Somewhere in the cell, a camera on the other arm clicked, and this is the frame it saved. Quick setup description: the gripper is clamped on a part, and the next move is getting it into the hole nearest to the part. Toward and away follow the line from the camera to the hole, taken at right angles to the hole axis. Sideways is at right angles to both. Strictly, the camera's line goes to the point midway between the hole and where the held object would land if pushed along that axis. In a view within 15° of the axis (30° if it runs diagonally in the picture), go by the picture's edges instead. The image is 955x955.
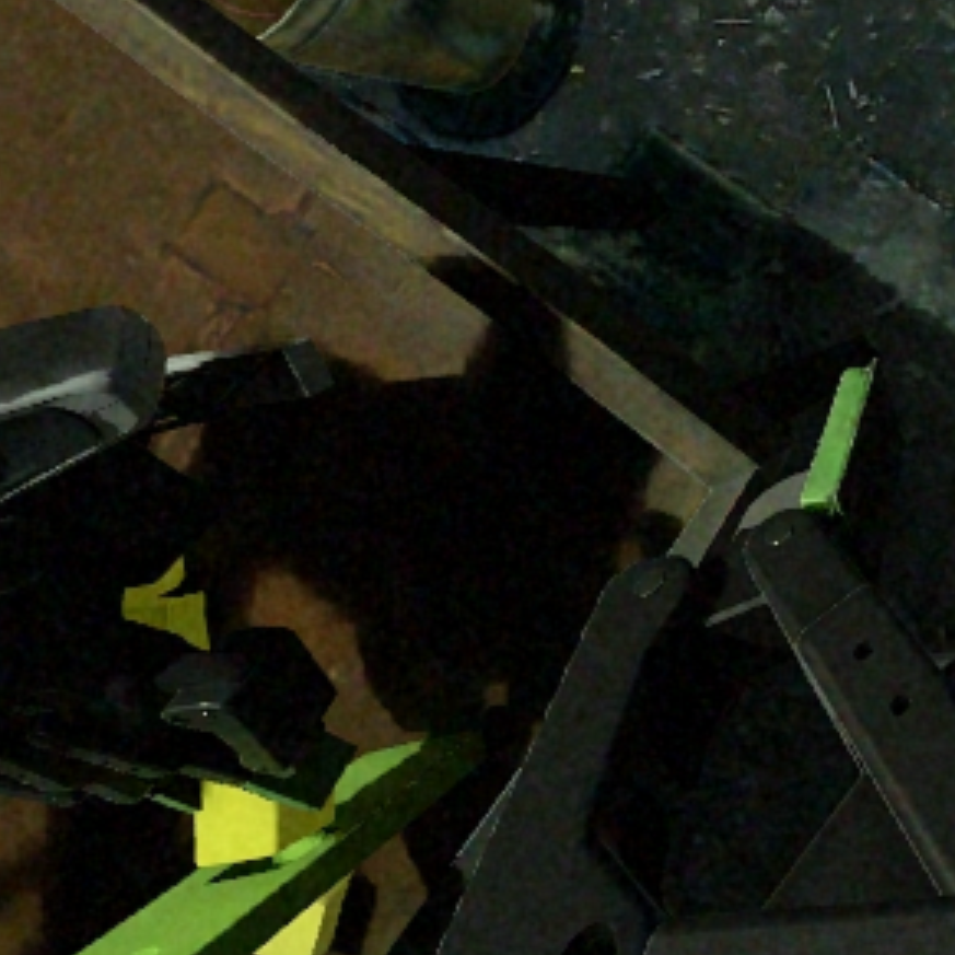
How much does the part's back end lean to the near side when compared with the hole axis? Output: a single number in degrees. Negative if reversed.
-1
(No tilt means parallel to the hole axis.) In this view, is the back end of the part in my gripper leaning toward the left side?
No
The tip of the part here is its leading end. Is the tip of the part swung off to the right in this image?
No.
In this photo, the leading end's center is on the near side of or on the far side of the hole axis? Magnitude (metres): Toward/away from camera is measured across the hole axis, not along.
Hard to tell from this view: probably between 0.0200 m to the near side and 0.0030 m to the near side. I'd look again from closer, or from another side.
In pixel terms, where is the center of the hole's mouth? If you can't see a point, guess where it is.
(276, 853)
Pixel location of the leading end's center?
(269, 843)
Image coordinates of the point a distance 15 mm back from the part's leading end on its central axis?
(266, 805)
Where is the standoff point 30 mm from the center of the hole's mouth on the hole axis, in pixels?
(262, 782)
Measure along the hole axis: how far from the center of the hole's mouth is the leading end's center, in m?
0.0085 m
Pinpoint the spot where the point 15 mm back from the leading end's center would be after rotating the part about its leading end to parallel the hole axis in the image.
(262, 807)
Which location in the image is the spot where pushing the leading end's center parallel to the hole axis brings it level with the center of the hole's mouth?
(273, 864)
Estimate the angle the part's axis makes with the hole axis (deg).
5°
